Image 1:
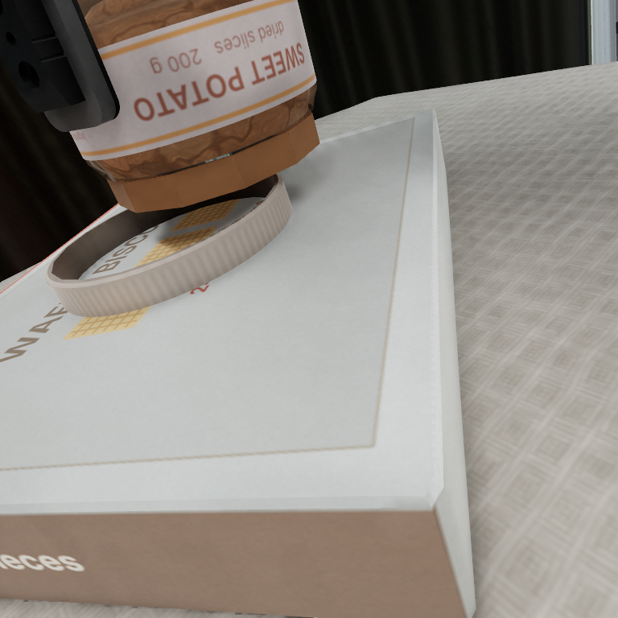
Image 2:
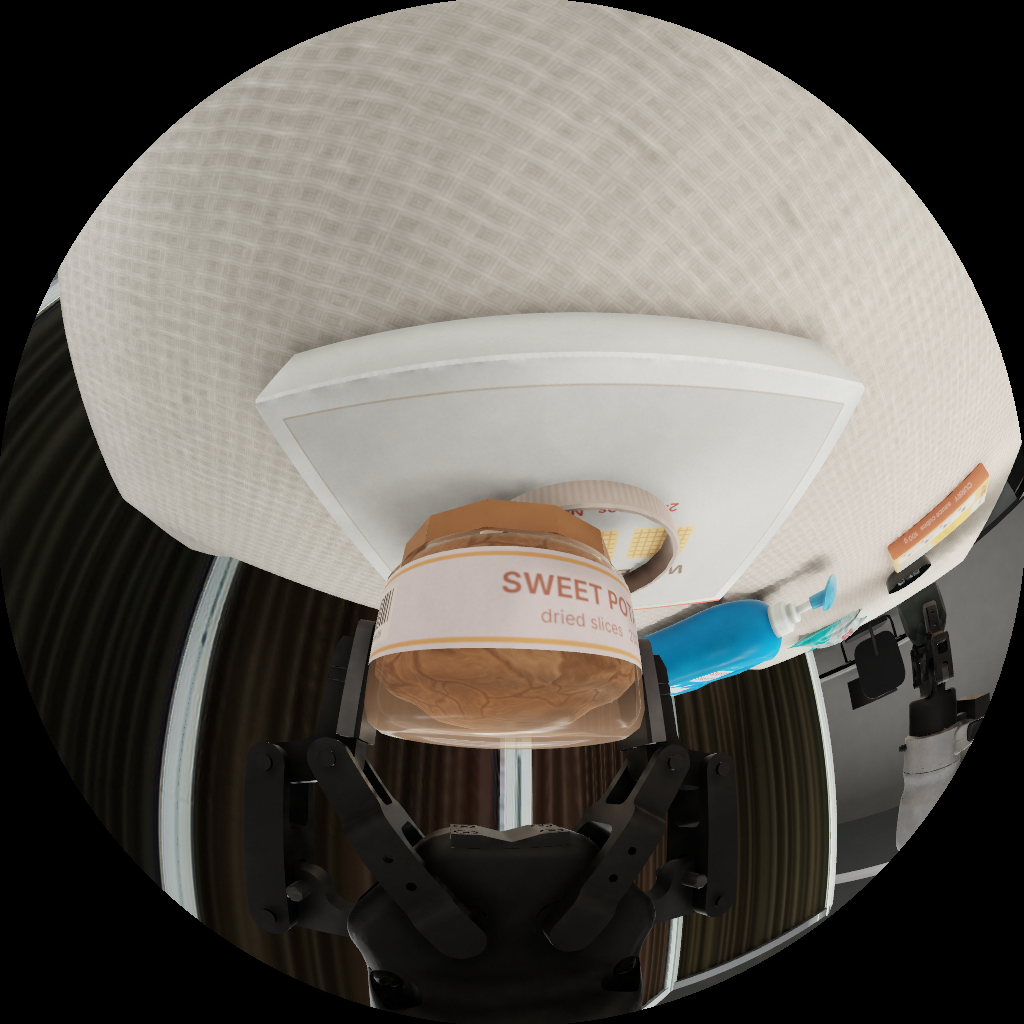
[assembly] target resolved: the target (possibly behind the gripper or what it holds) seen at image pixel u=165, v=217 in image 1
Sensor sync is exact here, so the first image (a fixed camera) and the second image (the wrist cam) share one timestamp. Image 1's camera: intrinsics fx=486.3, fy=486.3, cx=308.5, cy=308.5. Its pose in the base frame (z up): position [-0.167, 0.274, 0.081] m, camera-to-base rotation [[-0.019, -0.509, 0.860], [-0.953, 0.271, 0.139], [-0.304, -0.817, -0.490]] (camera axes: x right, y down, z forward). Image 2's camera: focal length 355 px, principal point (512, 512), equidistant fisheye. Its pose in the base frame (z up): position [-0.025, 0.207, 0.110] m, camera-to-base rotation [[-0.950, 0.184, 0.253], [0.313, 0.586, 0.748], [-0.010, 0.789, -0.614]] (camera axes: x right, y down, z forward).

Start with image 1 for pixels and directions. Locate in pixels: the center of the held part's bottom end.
(220, 167)
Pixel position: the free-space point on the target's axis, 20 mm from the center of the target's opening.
(136, 159)
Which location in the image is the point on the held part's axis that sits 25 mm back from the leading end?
(194, 96)
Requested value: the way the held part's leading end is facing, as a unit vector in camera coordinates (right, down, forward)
[0.26, 0.82, 0.51]
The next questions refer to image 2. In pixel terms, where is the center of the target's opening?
(580, 568)
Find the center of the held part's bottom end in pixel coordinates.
(507, 568)
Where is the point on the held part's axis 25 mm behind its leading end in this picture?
(506, 631)
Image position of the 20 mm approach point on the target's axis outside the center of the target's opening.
(584, 614)
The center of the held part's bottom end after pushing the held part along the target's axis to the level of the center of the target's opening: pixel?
(507, 556)
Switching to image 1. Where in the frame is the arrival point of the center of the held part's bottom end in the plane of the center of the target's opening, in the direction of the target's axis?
(225, 180)
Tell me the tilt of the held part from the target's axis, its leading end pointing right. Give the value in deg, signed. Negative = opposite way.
-2.1
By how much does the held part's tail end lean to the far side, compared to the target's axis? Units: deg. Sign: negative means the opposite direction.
-1.4
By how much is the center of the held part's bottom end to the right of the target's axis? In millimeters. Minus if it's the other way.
+24.5
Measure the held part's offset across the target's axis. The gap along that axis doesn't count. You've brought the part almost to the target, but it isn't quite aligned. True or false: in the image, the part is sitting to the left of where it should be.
False
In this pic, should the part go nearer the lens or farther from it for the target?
Nearer
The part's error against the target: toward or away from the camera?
Away
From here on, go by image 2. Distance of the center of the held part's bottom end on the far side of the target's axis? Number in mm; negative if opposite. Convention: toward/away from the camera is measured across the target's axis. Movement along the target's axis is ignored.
-12.4
